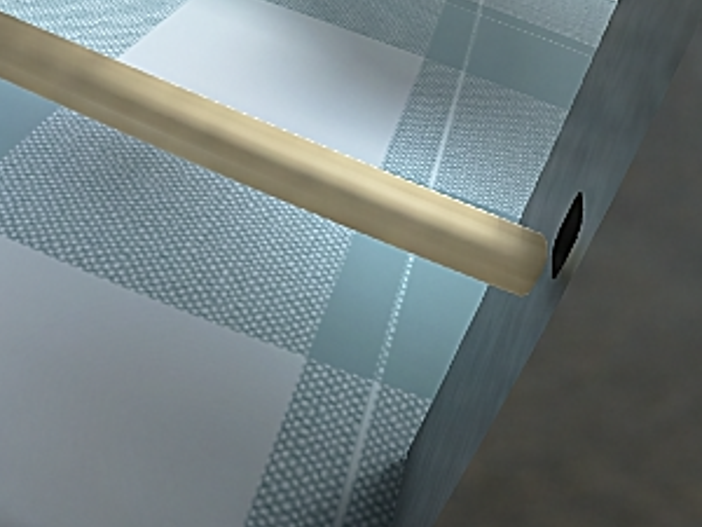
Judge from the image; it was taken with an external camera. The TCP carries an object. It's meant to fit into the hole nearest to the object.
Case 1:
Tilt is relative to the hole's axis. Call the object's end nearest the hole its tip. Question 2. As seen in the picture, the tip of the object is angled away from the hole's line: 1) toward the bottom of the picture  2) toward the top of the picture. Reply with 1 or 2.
1
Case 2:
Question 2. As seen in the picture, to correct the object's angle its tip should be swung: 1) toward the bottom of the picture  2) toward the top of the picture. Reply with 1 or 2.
2
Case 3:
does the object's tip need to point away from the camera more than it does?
no
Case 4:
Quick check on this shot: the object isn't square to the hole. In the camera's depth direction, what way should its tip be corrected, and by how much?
Toward the camera, 3°
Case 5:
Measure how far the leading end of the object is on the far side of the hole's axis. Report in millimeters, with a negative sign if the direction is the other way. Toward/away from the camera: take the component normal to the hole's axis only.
0
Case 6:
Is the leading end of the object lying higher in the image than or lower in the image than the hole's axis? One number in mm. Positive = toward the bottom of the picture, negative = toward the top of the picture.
4
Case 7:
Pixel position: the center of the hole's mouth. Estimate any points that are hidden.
(566, 235)
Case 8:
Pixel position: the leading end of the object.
(537, 267)
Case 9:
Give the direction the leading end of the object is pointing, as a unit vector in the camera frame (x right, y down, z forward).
[0.92, 0.38, 0.07]
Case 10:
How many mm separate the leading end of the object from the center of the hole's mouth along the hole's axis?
2 mm
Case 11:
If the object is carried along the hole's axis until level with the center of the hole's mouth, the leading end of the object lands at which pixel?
(553, 273)
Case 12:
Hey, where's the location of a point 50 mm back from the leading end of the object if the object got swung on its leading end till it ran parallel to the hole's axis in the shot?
(75, 98)
